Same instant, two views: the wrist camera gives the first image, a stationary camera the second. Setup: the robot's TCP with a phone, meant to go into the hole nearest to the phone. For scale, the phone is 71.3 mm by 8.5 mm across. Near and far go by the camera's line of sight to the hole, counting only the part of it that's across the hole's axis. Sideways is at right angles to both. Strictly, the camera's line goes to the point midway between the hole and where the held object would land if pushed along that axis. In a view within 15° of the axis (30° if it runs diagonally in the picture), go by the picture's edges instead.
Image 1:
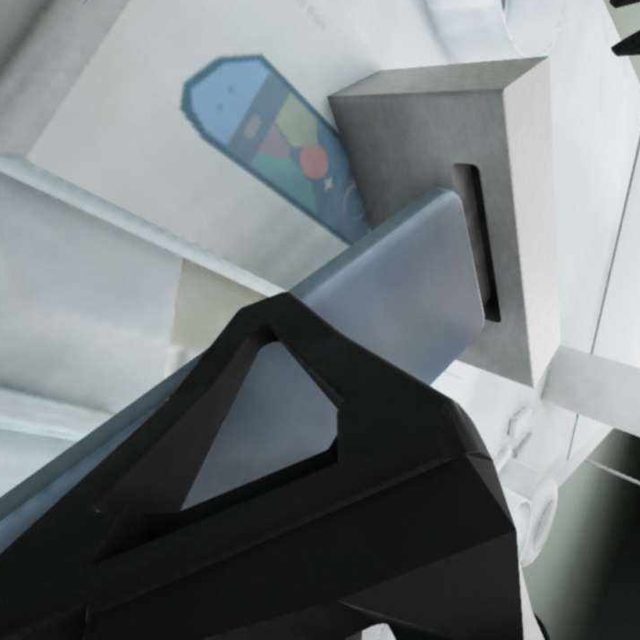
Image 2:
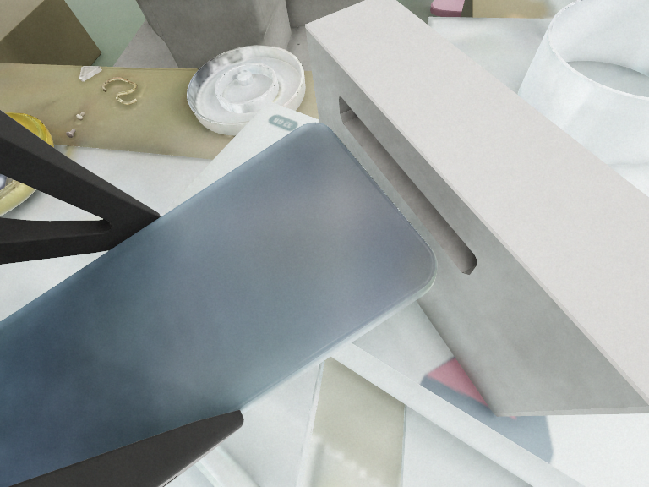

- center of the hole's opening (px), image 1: (478, 251)
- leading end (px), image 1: (468, 260)
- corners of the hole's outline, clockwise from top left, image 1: (448, 162), (478, 164), (501, 324), (478, 317)
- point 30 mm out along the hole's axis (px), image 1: (436, 297)
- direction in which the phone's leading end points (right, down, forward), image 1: [0.68, -0.58, 0.45]
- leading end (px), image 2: (376, 185)
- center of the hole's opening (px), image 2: (395, 175)
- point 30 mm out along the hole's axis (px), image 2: (310, 216)
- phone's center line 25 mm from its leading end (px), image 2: (310, 228)
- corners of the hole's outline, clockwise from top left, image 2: (338, 93), (479, 261), (466, 278), (340, 120)
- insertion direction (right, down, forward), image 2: [0.89, -0.45, 0.13]
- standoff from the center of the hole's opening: 6.8 mm
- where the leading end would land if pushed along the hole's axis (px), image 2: (395, 176)
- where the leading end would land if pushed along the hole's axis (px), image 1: (476, 251)
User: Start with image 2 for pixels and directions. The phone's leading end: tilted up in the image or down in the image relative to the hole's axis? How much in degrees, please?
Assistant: up, 7°
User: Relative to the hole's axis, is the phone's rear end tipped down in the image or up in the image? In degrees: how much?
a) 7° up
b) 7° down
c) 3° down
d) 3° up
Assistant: b
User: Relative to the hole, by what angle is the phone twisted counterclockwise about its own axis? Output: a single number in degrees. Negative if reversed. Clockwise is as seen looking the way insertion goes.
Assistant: -1
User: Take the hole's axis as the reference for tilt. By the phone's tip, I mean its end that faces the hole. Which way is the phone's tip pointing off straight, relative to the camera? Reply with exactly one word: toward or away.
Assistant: toward
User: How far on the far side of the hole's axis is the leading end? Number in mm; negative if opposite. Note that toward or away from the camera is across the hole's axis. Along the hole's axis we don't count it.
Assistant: 0.4
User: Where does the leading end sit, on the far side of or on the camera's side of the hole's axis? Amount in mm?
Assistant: far side, 0.4 mm
